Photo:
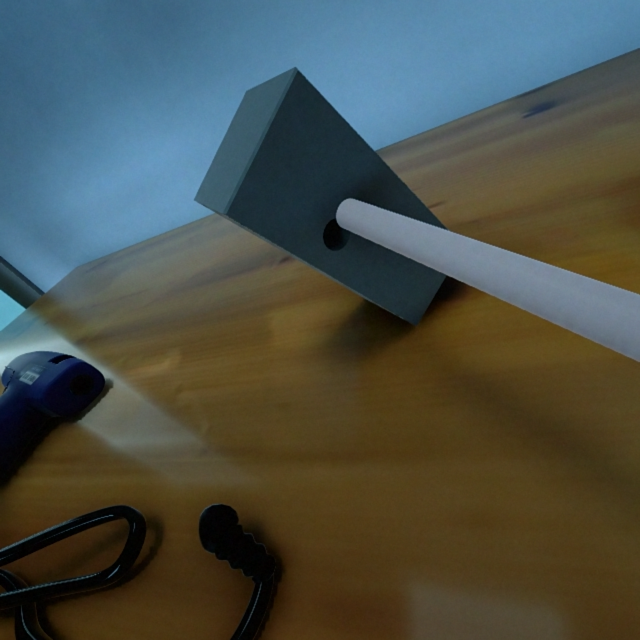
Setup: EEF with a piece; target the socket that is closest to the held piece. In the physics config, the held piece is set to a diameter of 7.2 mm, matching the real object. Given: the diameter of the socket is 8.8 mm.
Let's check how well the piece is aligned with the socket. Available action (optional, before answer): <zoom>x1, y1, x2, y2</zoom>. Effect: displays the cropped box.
<zoom>310, 160, 440, 290</zoom>
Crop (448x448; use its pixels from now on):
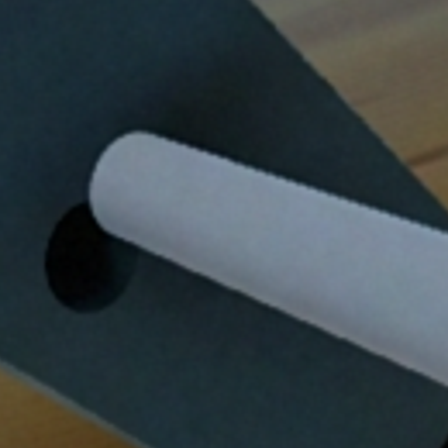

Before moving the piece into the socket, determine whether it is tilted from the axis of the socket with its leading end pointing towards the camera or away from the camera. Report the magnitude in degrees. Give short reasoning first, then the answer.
If it were straight, the piece would be seen about 36° from end-on
It's seen about 40° from end-on
Its rear end leans 40 - 36 = 4° away from the camera, so its leading end points towards the camera
Answer: 4° towards

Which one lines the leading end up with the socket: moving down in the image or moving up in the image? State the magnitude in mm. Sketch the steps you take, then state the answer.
Leading end at (127, 183), socket at (92, 257)
Gap along the axis ≈ 5.7 mm
Pushed straight in, it lands at (83, 173)
Its miss has a component of 77.9 px up in the image
Scale that way ≈ 13.43 px/mm
Offset = 77.9 / 13.43 = 5.8 mm
Answer: 5.8 mm down

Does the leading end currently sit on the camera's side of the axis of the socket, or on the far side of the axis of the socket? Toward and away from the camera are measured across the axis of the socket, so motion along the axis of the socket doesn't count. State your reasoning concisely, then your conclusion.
Leading end at (127, 183), socket at (92, 257)
Gap along the axis ≈ 5.7 mm
Pushed straight in, it lands at (83, 173)
Its miss has a component of 29.8 px towards the camera
Scale that way ≈ 10.58 px/mm
Offset = 29.8 / 10.58 = 2.8 mm
Answer: camera's side

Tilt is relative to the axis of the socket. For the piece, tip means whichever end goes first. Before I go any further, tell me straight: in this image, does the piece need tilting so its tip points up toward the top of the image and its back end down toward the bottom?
No

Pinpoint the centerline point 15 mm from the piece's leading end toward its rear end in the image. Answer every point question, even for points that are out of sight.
(270, 239)

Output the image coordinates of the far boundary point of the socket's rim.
(136, 267)

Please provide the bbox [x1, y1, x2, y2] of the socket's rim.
[45, 199, 138, 312]

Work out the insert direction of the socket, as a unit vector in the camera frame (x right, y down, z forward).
[-0.51, -0.38, 0.77]

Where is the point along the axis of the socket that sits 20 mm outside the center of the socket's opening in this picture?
(261, 311)

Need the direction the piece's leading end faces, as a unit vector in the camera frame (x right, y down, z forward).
[-0.54, -0.47, 0.70]

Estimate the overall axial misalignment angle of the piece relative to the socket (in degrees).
7
